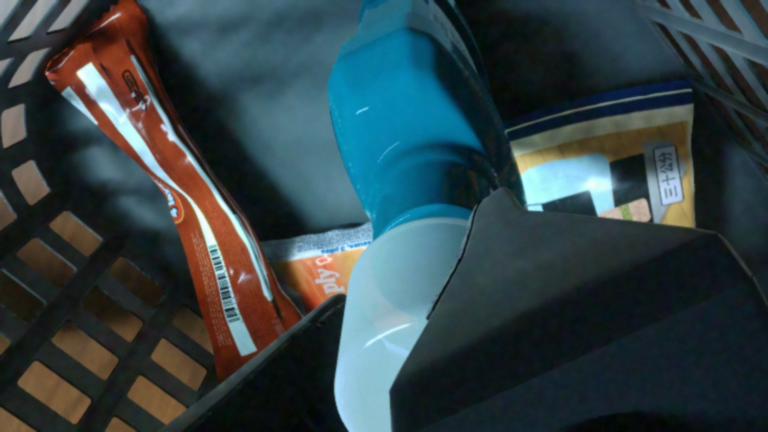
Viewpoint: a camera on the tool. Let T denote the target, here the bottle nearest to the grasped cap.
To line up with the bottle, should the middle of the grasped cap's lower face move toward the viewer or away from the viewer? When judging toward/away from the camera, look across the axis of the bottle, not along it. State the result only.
Toward
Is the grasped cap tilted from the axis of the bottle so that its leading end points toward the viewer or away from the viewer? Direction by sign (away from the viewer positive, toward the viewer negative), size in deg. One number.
-3
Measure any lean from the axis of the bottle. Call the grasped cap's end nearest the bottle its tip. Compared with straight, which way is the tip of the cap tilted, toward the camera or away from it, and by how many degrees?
Toward the camera, 3°
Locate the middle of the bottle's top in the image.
[438, 268]
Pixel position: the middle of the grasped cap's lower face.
[438, 293]
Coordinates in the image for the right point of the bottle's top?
[508, 265]
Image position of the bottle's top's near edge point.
[436, 206]
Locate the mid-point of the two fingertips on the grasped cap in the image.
[422, 271]
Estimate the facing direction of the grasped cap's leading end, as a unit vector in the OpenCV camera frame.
[0.03, -0.50, 0.87]
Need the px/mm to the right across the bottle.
5.4
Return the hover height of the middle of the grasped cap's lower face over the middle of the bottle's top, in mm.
5.0 mm
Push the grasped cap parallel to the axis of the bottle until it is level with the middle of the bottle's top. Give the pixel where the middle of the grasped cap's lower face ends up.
[438, 278]
